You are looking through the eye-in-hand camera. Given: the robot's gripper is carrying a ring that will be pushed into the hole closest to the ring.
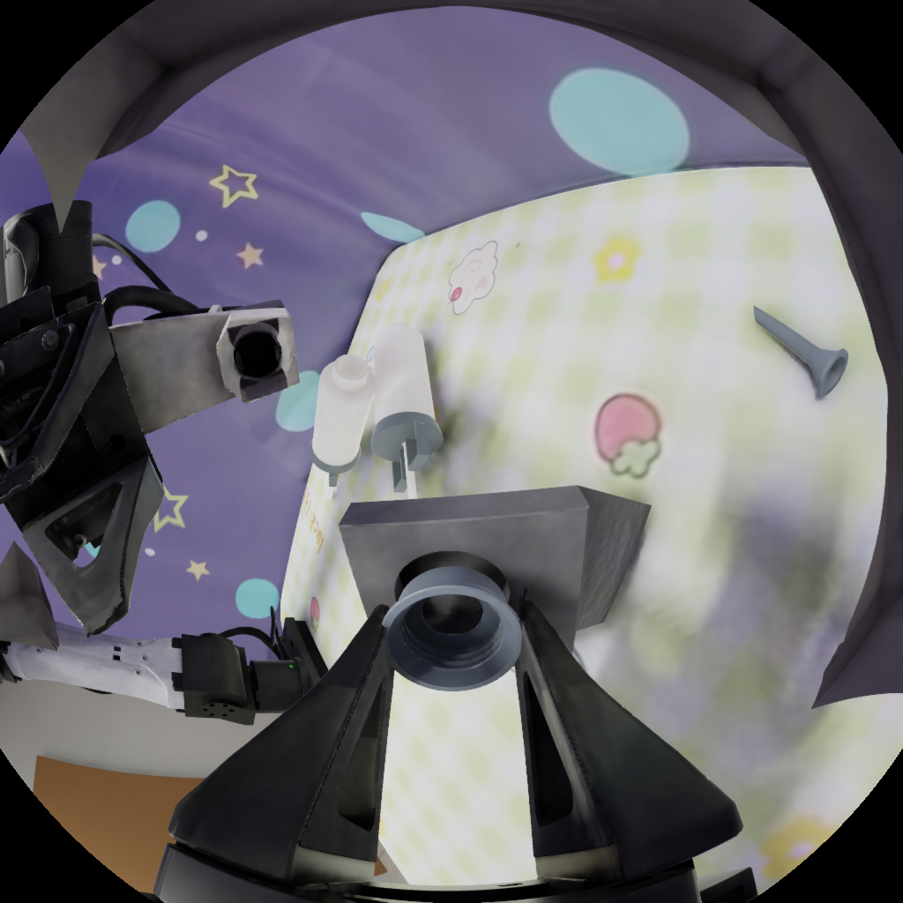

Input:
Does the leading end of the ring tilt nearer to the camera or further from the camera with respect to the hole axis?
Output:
Further
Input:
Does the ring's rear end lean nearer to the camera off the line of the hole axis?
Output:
Yes
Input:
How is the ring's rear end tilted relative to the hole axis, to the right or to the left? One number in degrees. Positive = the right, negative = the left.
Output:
1
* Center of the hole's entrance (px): [451, 596]
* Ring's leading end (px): [452, 611]
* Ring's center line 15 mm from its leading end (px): [451, 645]
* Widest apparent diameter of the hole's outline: 115 px
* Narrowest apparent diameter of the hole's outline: 82 px
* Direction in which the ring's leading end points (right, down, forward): [0.02, -0.19, 0.98]
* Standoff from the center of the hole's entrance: 6.3 mm
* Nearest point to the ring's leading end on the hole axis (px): [450, 611]
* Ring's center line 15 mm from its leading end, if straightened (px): [450, 651]
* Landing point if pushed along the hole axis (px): [453, 596]
